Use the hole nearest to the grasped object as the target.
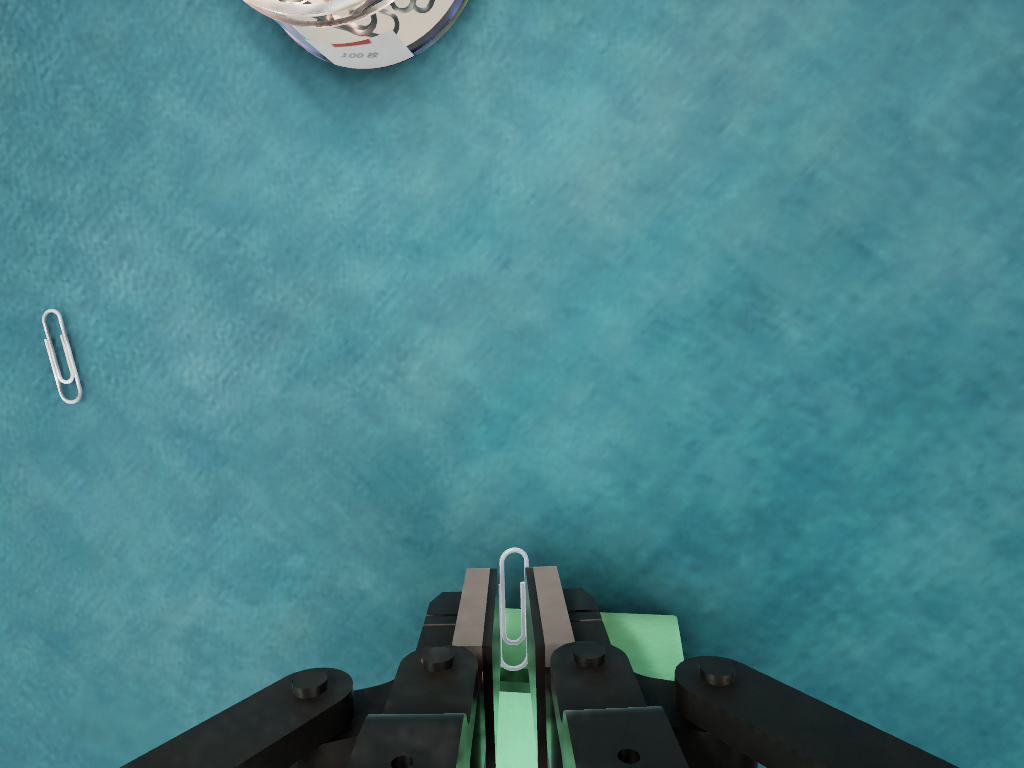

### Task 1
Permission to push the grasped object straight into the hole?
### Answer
No. Turn the grasped object 18 deg clockwise, as seen from its back end. Then slide it straight in.

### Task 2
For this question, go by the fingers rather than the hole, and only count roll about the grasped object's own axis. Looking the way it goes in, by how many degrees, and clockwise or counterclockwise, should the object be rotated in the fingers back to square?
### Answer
It should be rotated 8° clockwise back to square.

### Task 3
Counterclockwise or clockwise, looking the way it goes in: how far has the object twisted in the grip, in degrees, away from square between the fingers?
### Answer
counterclockwise, 8 degrees
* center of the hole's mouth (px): (515, 674)
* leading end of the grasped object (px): (514, 670)
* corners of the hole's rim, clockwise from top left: (491, 666), (544, 669), (541, 683), (486, 680)
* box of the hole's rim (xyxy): [486, 666, 544, 683]
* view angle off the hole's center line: 62 deg
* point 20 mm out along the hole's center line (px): (513, 587)
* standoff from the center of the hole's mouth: 0.9 mm
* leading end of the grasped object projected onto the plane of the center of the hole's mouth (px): (514, 674)
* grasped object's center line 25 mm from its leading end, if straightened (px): (511, 560)
